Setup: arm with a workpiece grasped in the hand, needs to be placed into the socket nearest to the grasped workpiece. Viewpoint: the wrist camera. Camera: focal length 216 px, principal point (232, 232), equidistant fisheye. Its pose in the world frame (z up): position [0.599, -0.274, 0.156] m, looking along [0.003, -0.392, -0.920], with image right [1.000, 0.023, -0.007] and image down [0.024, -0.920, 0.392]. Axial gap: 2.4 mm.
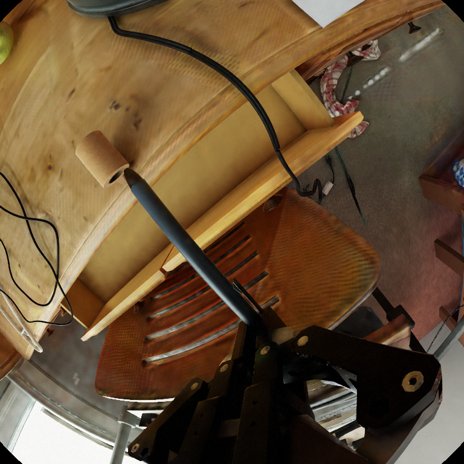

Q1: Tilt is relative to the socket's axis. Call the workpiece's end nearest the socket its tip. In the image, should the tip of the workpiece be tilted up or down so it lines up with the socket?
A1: down
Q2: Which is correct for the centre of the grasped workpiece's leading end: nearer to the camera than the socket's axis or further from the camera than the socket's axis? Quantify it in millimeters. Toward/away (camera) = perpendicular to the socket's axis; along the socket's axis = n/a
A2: Hard to tell from this view: somewhere between 12.0 mm nearer and 1.0 mm nearer. I'd look again from closer, or from another side.
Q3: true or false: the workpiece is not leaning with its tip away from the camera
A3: false
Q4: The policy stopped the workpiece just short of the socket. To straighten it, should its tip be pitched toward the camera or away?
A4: Its tip should be pitched toward the camera.
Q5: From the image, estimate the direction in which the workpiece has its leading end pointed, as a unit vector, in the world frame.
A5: [-0.64, 0.75, -0.17]
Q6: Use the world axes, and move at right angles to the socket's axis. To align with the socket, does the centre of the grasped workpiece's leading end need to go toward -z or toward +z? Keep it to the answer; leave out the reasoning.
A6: -z
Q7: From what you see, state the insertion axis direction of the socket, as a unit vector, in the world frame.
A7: [-0.66, 0.75, 0.00]
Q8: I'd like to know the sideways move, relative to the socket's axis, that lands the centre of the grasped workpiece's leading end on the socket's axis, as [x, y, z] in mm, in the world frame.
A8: [-6.8, -5.9, -2.8]
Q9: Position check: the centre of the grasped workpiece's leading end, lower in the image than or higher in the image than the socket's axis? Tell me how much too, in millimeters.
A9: Higher, 6.8 mm
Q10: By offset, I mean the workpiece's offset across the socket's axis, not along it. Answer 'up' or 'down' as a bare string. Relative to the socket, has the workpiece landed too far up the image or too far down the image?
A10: up
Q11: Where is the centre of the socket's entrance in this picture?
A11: (116, 176)
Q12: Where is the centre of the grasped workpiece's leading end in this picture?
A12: (125, 169)
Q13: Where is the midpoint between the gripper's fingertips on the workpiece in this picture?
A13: (263, 324)
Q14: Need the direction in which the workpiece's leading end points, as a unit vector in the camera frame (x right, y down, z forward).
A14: [-0.63, -0.77, -0.14]
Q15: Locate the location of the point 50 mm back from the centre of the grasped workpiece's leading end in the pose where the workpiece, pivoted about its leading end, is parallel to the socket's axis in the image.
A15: (183, 231)
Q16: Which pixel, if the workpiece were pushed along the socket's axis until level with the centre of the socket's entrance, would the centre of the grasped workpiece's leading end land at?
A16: (123, 166)
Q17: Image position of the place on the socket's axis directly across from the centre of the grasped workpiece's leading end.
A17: (119, 178)
